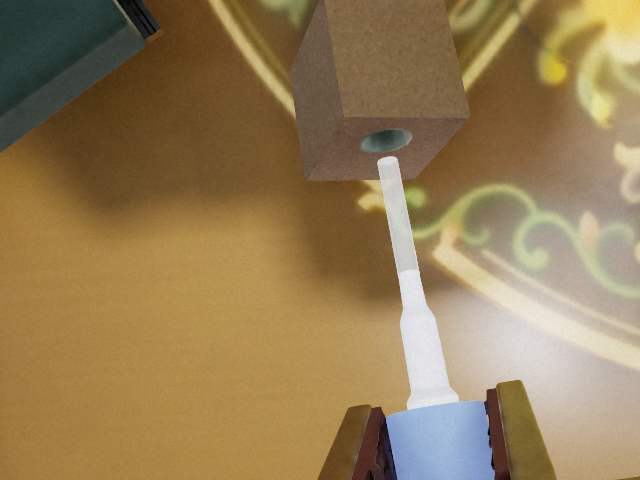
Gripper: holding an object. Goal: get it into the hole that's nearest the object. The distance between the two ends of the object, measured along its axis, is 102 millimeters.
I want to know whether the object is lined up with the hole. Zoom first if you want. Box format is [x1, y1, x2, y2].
[300, 130, 470, 300]
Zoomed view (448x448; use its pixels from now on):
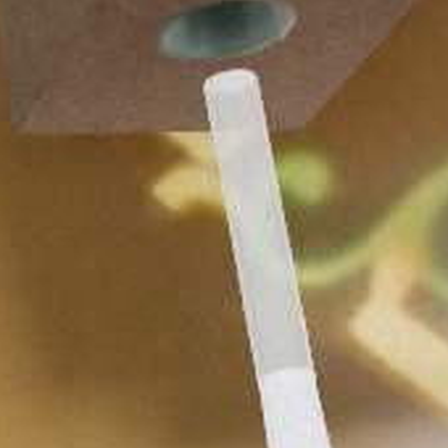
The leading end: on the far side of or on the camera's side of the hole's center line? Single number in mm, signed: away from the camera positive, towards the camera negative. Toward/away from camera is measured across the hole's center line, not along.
4.7
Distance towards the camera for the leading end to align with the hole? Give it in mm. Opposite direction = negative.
4.7
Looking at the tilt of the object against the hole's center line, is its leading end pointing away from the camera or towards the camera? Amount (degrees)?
0 deg
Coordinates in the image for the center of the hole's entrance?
(225, 29)
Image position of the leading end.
(230, 81)
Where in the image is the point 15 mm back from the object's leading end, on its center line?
(260, 240)
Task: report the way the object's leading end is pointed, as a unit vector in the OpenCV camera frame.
[-0.14, -0.94, 0.31]
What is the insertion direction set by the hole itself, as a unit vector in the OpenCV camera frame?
[-0.14, -0.94, 0.32]
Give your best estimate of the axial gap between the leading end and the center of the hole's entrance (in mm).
2.9
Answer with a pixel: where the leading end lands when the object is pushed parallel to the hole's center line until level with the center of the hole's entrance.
(225, 52)
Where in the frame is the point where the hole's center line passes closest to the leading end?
(230, 59)
